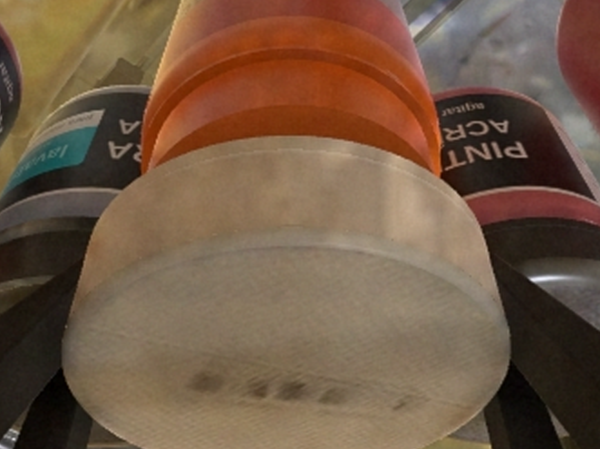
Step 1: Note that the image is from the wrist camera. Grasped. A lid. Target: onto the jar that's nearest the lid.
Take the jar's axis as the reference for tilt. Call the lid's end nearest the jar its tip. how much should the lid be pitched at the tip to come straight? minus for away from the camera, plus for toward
-5°
